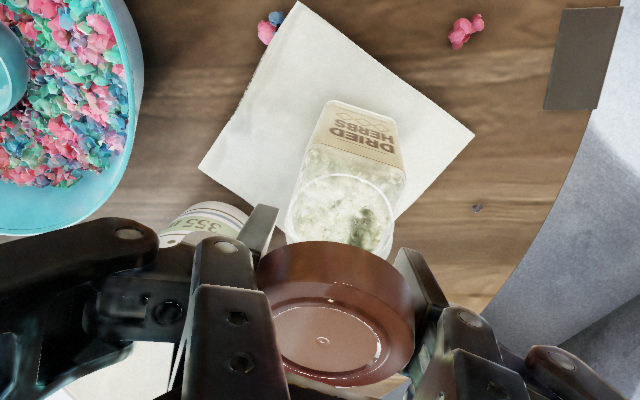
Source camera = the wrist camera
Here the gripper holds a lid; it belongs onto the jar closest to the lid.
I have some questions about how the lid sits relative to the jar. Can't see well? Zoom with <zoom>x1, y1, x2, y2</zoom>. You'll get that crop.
<zoom>190, 80, 480, 370</zoom>
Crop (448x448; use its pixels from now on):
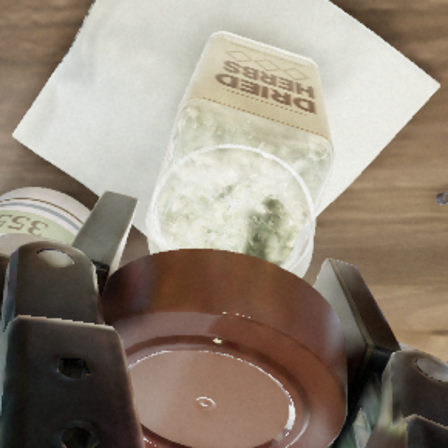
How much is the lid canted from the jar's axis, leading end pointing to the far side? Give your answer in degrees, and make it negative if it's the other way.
-10
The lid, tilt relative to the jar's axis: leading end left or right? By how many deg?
1 degree right
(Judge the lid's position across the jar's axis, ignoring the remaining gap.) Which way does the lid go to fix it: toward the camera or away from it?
Away from the camera, 2.6 mm.
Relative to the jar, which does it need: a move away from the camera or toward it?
away
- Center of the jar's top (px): (229,243)
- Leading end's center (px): (214,341)
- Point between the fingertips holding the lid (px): (216,267)
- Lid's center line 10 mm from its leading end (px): (206,390)
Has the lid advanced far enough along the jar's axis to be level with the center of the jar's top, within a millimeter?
No
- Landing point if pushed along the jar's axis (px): (229,233)
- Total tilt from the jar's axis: 10 degrees
